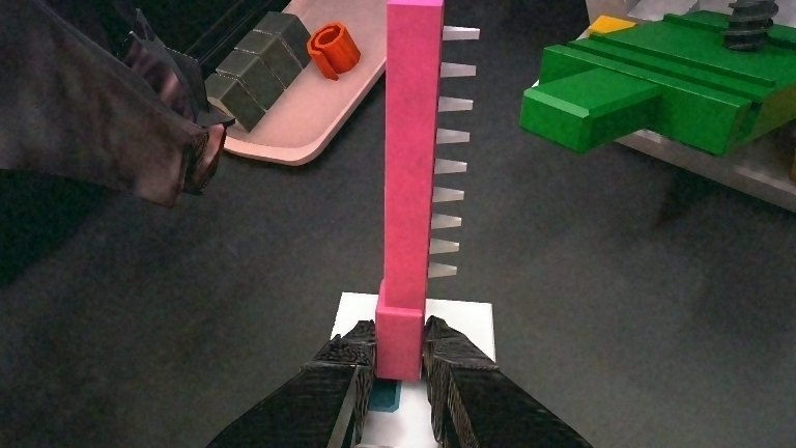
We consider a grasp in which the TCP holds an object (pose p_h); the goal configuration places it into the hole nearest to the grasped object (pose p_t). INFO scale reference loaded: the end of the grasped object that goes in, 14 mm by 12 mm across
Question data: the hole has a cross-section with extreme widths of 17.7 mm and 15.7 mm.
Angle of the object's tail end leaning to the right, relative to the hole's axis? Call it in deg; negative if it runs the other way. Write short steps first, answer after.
Leading end at (400,362)
50 mm back along its center line: (404,205)
If it were straight, that would be at (405,208)
The difference has a component of 0.3 px to the left
At about 4.43 px/mm, that's 0.3 / 4.43 = 0.1 mm
Its tail end leans asin(0.1 / 50) = 0° that way
Answer: 0

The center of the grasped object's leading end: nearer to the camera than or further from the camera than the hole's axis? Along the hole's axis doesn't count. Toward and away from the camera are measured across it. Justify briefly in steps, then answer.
Leading end at (400,362), hole at (368,378)
Gap along the axis ≈ 2.2 mm
Pushed straight in, it lands at (399,367)
Its miss has a component of 10.8 px further from the camera
Scale that way ≈ 2.84 px/mm
Offset = 10.8 / 2.84 = 3.8 mm
Answer: further

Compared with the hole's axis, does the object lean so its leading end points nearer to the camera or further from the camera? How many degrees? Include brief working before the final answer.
Leading end at (400,362)
50 mm back along its center line: (404,205)
If it were straight, that would be at (405,208)
The difference has a component of 2.1 px further from the camera
At about 2.35 px/mm, that's 2.1 / 2.35 = 0.9 mm
Its tail end leans asin(0.9 / 50) = 1° that way, so its leading end points nearer to the camera
Answer: nearer, 1 degree

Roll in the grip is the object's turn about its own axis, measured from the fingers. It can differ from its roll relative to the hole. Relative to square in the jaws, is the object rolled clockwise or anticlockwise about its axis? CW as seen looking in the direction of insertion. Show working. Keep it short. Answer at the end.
Across its leading end, its midline runs from (378,360) to (421,364)
Square in the fingers, that would run from (378,361) to (421,362)
So it's rolled about 5° clockwise
Answer: clockwise

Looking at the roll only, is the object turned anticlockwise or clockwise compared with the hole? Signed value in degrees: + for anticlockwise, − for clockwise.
-1

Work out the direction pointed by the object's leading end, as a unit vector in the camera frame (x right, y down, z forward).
[-0.02, 0.84, 0.54]
